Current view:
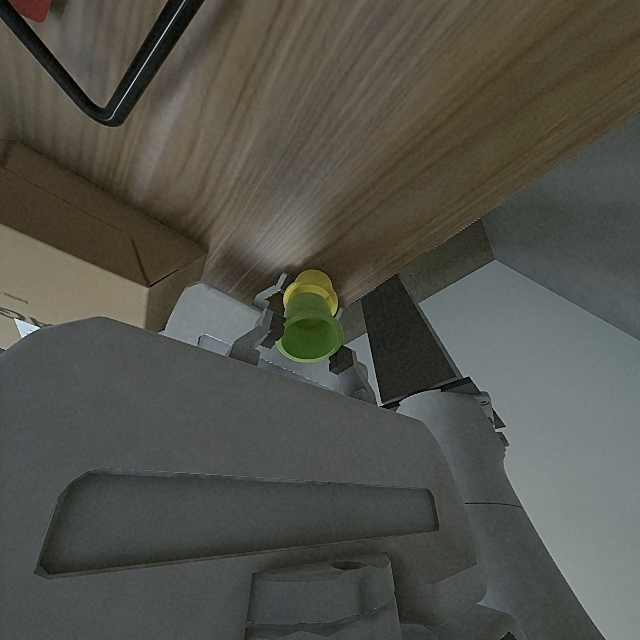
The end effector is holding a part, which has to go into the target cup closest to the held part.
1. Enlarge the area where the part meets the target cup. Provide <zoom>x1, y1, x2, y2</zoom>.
<zoom>250, 240, 370, 360</zoom>
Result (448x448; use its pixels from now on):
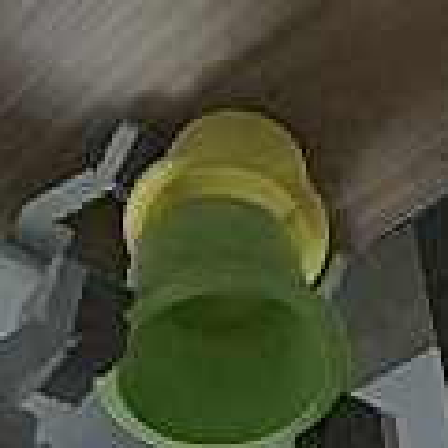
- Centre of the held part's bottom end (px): [214, 266]
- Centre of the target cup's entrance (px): [225, 241]
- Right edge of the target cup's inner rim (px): [307, 255]
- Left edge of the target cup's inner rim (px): [142, 226]
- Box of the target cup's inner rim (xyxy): [142, 166, 308, 305]
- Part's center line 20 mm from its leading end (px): [219, 320]
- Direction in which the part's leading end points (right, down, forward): [-0.10, -0.61, 0.78]
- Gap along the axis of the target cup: 21.2 mm
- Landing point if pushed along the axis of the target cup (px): [223, 218]
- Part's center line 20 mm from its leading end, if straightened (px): [205, 321]

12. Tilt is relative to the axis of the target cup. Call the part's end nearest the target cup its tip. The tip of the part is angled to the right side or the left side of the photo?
It is angled to the left side.

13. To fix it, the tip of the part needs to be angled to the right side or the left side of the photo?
It needs to be angled to the right side.

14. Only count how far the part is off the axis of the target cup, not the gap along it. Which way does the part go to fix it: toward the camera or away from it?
Away from the camera, 7.0 mm.

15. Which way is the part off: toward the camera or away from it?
Toward the camera, 7.0 mm.
